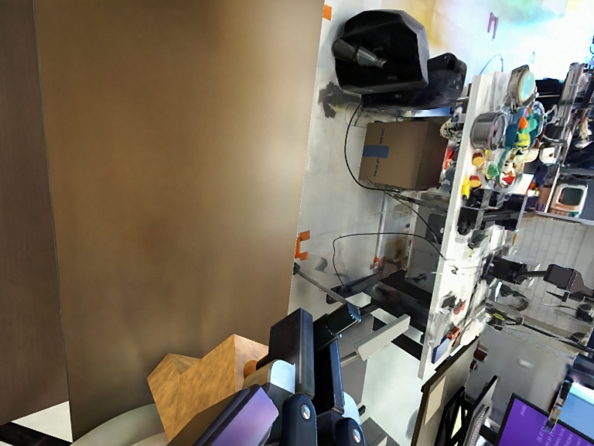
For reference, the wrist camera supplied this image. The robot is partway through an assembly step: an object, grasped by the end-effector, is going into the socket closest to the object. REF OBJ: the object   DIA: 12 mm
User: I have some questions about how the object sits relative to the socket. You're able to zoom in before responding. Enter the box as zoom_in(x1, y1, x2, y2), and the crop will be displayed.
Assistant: zoom_in(210, 300, 350, 440)
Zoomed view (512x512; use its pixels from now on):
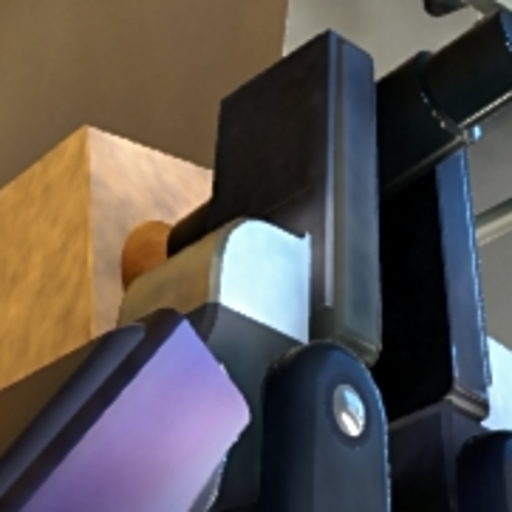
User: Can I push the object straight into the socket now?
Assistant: Yes. It's lined up and straight, so slide it straight in.
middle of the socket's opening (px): (170, 285)
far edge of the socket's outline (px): (205, 261)
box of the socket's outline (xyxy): [120, 220, 217, 355]
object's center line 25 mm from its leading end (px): (332, 173)
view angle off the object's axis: 50 degrees
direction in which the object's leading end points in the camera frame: [-0.72, 0.62, 0.31]
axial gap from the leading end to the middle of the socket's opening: 0.7 cm
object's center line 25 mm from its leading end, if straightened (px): (334, 170)
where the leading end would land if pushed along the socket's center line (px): (161, 289)
